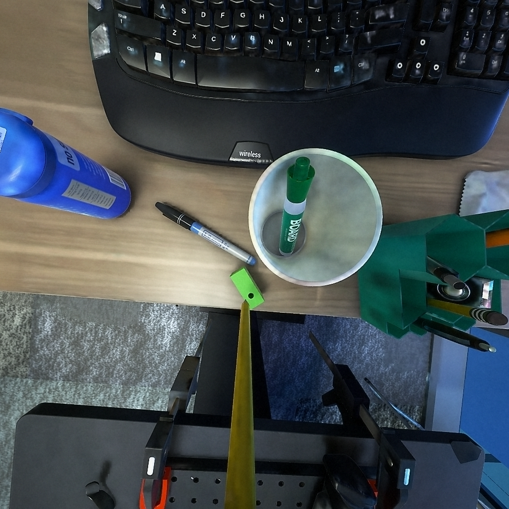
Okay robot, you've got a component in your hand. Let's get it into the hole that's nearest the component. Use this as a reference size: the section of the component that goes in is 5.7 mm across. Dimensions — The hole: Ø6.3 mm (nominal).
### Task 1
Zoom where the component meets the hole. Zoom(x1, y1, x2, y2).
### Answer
zoom(210, 250, 310, 350)
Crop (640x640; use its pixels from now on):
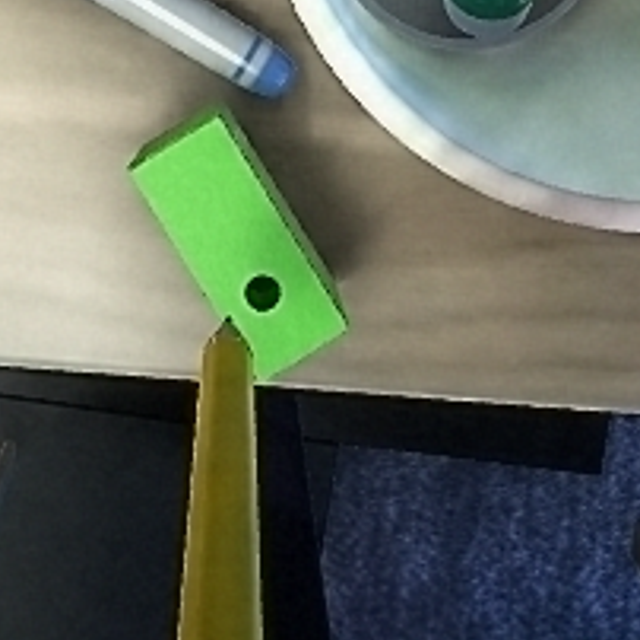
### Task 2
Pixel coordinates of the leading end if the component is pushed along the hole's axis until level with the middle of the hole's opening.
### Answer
x=229, y=293
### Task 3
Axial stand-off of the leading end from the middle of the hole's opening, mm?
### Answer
14 mm
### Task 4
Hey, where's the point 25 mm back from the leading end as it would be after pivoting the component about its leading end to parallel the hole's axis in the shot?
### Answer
x=226, y=370
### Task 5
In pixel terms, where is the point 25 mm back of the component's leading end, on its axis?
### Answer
x=226, y=382
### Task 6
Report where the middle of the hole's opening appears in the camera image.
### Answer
x=262, y=293
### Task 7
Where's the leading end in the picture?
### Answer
x=228, y=317
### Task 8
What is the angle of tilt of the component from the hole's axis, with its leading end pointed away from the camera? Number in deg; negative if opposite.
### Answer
-4
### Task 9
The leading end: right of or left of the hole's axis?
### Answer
left
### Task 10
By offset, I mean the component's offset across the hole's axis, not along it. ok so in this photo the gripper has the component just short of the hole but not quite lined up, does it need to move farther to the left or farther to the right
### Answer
farther to the right
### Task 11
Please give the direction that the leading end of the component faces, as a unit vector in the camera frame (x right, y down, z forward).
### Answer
[-0.04, -0.09, 0.99]
